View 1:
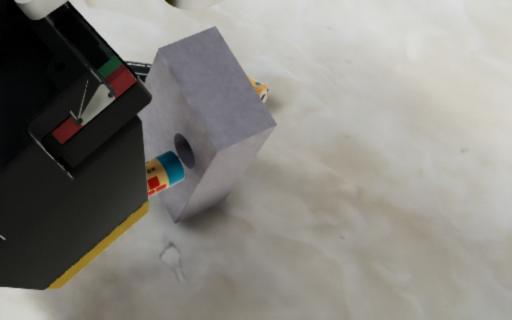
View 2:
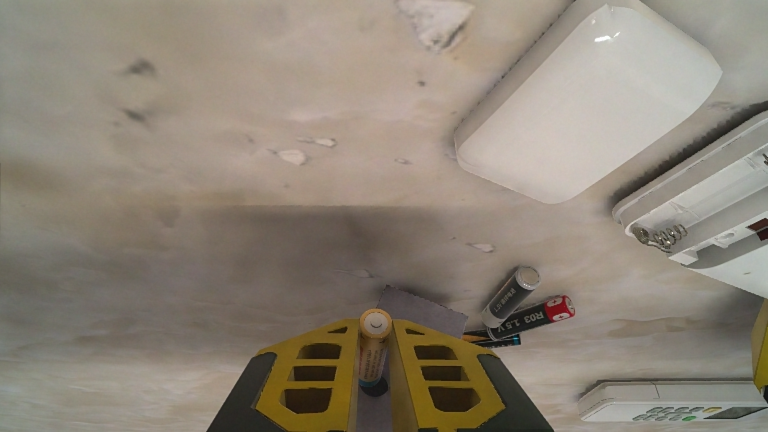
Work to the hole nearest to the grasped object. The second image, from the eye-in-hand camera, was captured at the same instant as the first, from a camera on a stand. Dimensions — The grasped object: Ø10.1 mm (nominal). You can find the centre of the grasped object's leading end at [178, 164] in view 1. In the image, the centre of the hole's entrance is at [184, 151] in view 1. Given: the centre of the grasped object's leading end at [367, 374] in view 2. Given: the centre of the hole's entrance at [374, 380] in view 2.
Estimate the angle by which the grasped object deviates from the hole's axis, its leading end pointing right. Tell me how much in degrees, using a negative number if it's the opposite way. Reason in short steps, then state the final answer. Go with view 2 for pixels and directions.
Leading end at [367, 374]
30 mm back along its center line: [373, 340]
If it were straight, that would be at [371, 345]
The difference has a component of 0.9 px right
At about 3.11 px/mm, that's 0.9 / 3.11 = 0.3 mm
Its rear end leans asin(0.3 / 30) = 1° that way, so its leading end points left
Final answer: -1
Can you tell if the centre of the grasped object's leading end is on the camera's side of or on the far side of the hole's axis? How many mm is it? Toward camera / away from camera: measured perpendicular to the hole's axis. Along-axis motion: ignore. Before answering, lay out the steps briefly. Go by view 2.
View 2: leading end at [367, 374], hole at [374, 380]
View 1: leading end at [178, 164], hole at [184, 151]
Let g be the gap along the axis, d the offset away from view 2's camera, and s the offset to the right in view 2
s ≈ -3.1 mm
In view 2 it looks 1.6 mm out along the axis: 0.28 g + 0.96 d + 0.03 s = 1.6
In view 1 it looks 3.4 mm out along the axis: 0.92 g + 0.33 d + 0.19 s = 3.4
Solving: g = 4.1 mm, d = 0.6 mm
Final answer: far side, 0.6 mm
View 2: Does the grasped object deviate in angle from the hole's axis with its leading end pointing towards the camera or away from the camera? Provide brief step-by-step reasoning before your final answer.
Leading end at [367, 374]
30 mm back along its center line: [373, 340]
If it were straight, that would be at [371, 345]
The difference has a component of 5.8 px away from the camera
At about 3.02 px/mm, that's 5.8 / 3.02 = 1.9 mm
Its rear end leans asin(1.9 / 30) = 4° that way, so its leading end points towards the camera
Final answer: towards
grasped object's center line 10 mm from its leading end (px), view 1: [150, 177]
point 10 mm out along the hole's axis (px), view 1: [156, 163]
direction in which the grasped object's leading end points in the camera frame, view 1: [0.83, -0.41, 0.38]
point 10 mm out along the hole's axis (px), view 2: [376, 372]
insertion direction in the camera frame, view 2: [-0.07, 0.58, 0.81]
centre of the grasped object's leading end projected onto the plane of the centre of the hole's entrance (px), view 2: [366, 377]
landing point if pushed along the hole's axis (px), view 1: [189, 159]
